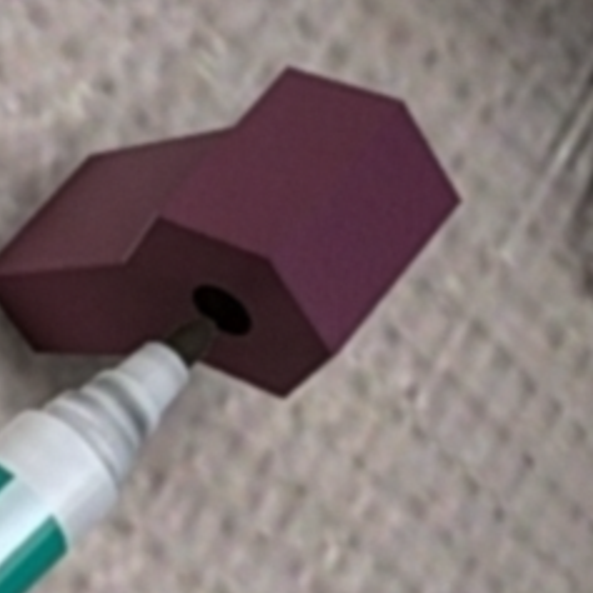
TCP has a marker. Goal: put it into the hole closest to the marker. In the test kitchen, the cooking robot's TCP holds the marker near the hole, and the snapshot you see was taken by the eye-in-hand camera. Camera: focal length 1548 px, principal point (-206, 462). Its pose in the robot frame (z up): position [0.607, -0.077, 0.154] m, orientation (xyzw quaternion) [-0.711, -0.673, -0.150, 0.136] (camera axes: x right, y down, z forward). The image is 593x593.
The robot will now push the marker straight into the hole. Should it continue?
No. Tilt the marker's back end 5° right, pivoting on its leading end. Shift the marker 0.5 mm away from the camera. Then slide it straight in.
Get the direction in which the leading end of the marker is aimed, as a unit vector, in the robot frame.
[-0.60, 0.80, 0.04]
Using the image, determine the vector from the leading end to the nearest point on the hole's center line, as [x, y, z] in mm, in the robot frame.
[0.3, 0.2, -0.4]
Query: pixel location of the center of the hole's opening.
(221, 310)
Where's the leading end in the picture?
(209, 322)
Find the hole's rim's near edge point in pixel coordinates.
(233, 296)
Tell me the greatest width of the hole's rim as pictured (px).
69
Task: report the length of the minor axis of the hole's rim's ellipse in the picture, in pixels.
35
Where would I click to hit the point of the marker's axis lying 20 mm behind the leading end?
(103, 424)
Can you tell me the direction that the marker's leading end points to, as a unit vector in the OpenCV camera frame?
[0.72, -0.64, 0.27]
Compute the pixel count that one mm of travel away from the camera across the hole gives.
4.1
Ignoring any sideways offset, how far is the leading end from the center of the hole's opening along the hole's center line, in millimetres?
2.7 mm
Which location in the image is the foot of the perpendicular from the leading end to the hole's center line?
(209, 324)
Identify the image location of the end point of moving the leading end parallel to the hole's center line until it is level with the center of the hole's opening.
(222, 307)
